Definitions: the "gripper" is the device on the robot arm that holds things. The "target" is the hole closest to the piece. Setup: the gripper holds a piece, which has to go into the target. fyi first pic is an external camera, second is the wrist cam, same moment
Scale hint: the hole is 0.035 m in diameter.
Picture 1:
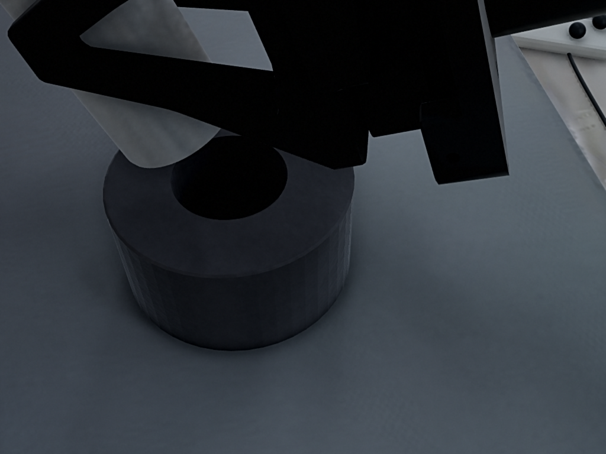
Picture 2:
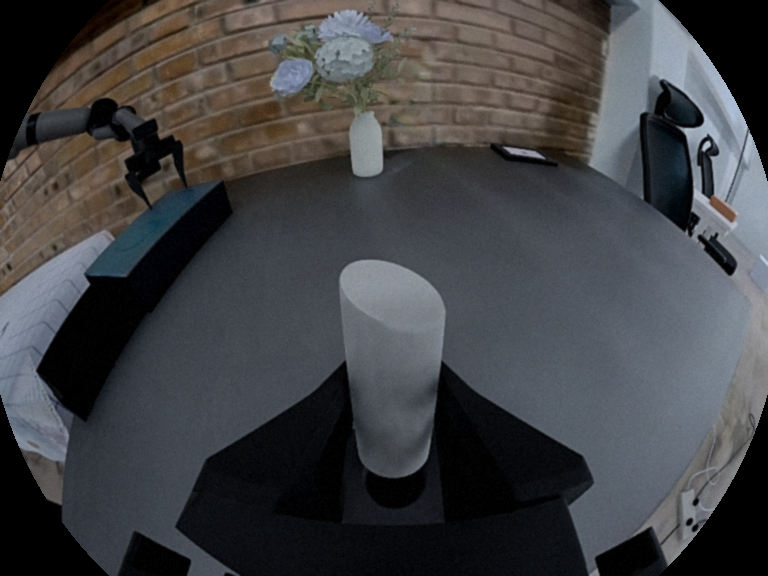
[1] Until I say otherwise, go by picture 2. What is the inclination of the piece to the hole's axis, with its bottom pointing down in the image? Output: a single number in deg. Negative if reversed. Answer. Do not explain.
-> 23

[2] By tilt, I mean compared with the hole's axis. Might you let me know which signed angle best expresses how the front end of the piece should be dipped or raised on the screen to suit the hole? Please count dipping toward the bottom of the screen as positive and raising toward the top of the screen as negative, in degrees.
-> -23°

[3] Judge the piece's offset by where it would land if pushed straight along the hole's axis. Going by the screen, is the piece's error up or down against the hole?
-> The error is up on the screen.

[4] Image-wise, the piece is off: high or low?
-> High

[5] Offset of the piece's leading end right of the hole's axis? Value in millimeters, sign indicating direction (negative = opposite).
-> -0.2

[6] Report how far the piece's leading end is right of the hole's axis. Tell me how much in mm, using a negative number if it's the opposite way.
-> -0.2
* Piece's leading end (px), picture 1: [179, 125]
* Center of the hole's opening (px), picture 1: [229, 175]
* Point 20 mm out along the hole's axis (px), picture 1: [222, 125]
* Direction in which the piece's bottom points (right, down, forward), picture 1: [0.40, 0.63, 0.67]
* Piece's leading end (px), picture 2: [393, 450]
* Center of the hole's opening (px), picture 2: [394, 477]
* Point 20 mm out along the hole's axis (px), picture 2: [394, 473]
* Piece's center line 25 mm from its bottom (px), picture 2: [393, 417]
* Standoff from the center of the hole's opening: 19.2 mm
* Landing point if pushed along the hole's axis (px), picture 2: [393, 457]
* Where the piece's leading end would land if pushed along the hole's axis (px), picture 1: [189, 173]
